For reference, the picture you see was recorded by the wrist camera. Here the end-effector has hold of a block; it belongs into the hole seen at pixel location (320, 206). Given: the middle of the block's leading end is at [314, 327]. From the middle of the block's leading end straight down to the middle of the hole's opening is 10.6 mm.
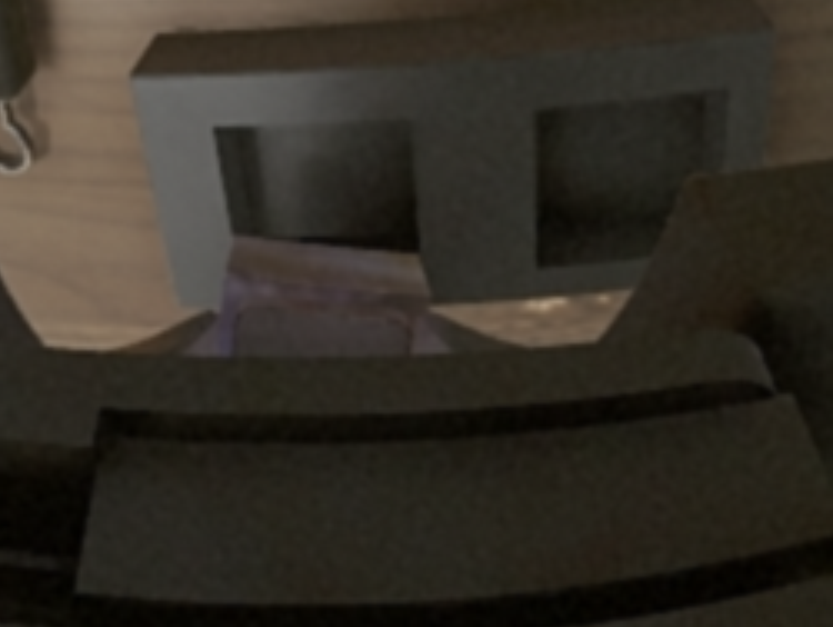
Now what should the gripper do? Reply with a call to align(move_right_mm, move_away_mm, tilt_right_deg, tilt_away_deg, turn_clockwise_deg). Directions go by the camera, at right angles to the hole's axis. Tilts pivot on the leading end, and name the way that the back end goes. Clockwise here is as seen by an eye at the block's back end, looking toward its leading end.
align(-3.0, -19.1, -4, 17, -13)
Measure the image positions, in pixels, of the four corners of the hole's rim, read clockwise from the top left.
[212, 126], [410, 118], [422, 277], [240, 281]
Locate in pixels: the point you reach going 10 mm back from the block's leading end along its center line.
[314, 351]
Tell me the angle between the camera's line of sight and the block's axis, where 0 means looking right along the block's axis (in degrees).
25
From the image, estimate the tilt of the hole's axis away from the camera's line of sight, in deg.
34
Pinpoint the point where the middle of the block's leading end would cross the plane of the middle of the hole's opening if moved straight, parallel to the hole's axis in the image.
[321, 290]
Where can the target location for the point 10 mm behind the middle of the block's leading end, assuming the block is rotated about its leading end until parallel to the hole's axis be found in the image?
[307, 364]
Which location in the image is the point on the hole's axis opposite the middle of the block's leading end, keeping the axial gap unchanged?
[313, 240]
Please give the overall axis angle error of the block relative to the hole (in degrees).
18
